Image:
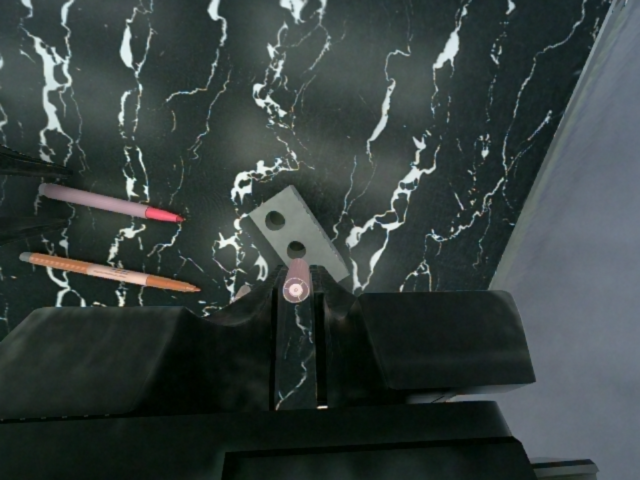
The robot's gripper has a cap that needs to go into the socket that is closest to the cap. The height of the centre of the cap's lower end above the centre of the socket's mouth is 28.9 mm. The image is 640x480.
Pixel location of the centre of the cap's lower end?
(298,267)
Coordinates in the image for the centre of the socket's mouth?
(296,250)
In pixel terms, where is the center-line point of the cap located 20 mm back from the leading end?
(297,277)
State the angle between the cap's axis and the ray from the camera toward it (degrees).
16
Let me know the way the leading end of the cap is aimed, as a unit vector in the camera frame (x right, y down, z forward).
[-0.05, -0.17, 0.98]
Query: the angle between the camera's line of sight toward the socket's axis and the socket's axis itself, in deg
16
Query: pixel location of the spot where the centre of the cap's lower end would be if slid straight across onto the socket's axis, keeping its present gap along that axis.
(293,263)
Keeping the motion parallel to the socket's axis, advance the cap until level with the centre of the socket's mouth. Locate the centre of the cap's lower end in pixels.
(300,254)
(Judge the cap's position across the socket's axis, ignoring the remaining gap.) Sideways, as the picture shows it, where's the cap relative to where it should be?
Too far right
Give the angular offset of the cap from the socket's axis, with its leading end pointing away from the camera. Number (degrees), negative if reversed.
4
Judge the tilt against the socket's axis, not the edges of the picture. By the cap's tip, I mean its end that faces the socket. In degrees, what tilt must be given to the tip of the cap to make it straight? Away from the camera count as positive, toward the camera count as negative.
-4°
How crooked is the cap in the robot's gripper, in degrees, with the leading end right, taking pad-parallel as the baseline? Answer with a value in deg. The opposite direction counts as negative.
0
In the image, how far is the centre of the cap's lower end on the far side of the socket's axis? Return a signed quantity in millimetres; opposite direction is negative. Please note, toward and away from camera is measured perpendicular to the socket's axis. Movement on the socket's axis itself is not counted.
2
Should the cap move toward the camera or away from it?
toward
